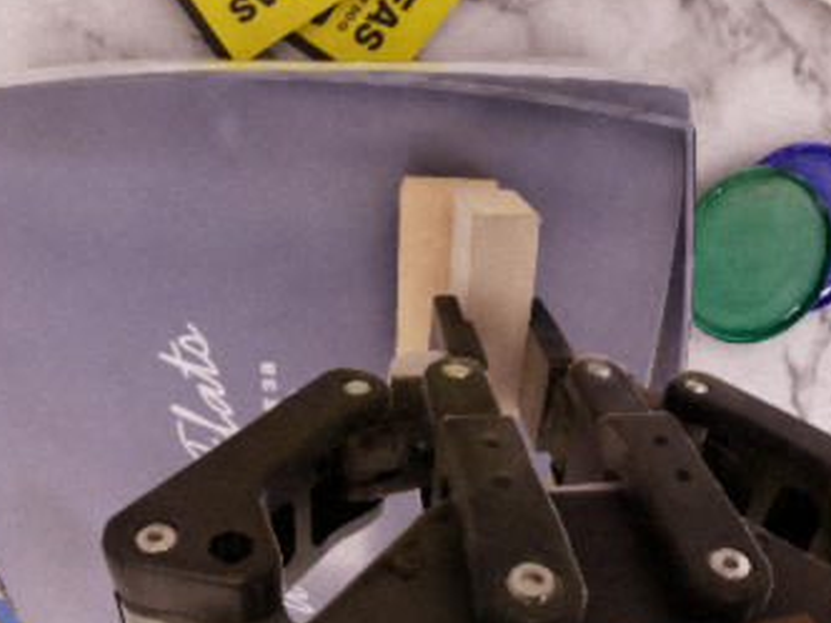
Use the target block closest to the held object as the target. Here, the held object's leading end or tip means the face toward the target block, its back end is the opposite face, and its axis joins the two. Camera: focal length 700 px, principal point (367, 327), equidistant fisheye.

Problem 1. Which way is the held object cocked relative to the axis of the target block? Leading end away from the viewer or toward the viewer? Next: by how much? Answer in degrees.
2.8° away
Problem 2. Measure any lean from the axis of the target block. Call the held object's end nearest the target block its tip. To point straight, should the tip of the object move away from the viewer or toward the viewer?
toward
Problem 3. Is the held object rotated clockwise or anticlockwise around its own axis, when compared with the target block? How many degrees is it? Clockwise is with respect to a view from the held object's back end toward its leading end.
0.5° clockwise
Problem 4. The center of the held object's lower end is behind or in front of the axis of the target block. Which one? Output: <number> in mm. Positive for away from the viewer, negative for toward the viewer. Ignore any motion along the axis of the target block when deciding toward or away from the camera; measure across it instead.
-3
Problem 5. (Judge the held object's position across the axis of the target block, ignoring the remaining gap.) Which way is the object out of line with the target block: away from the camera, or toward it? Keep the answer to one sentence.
It is out of line toward the camera.
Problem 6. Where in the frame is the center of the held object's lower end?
(474, 331)
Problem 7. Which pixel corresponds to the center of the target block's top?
(443, 325)
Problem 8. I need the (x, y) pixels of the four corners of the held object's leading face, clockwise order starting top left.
(454, 187), (514, 189), (488, 452), (438, 453)
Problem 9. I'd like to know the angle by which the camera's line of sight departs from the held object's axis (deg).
25.6
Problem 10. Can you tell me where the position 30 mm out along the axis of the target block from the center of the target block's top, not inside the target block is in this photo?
(441, 381)
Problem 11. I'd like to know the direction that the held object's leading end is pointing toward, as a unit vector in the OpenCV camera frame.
[-0.03, -0.39, 0.92]
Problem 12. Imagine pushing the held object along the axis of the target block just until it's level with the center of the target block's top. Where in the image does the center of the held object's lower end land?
(473, 316)
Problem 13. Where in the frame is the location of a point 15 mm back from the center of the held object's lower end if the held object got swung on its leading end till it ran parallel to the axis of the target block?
(476, 359)
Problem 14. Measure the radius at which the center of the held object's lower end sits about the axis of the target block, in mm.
9
